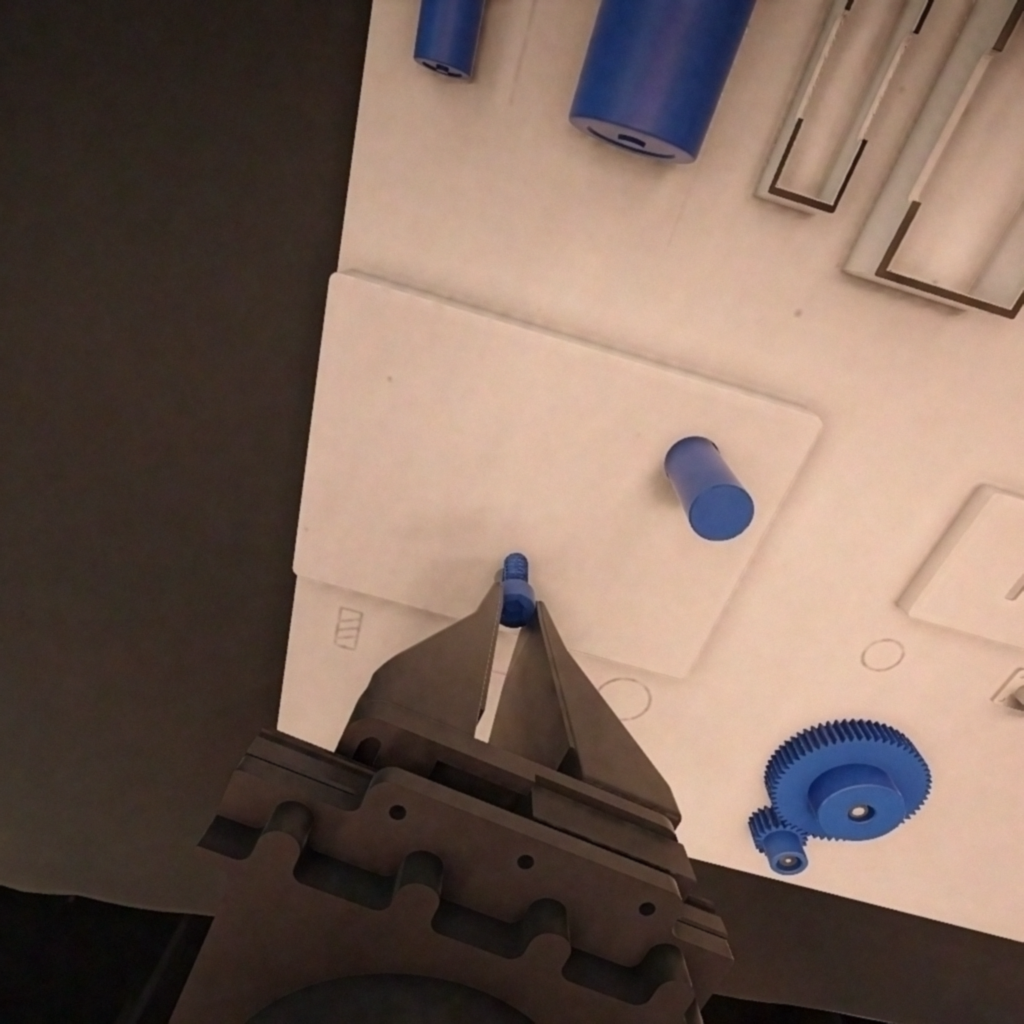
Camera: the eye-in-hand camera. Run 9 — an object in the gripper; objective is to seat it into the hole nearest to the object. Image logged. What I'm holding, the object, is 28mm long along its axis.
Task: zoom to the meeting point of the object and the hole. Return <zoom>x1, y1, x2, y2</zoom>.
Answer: <zoom>460, 520, 570, 630</zoom>
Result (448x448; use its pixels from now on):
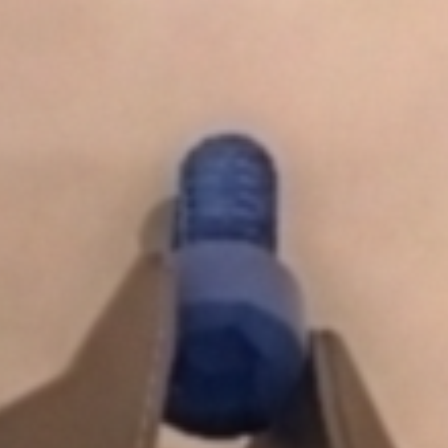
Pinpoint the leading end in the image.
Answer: (228,176)
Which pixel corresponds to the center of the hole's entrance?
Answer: (192,240)
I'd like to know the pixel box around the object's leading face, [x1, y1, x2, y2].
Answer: [179, 133, 278, 219]
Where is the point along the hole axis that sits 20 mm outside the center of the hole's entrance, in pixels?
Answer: (172,378)
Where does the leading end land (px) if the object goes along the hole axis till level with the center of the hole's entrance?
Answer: (230,163)
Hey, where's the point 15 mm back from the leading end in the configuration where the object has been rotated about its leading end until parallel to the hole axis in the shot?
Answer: (216,275)
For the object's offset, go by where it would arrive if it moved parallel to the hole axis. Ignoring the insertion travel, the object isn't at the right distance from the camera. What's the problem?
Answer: It's too close to the camera.
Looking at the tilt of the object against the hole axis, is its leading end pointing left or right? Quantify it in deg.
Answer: 2° left
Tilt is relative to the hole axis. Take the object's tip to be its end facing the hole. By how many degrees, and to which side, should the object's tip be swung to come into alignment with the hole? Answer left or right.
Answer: 2 degrees, right
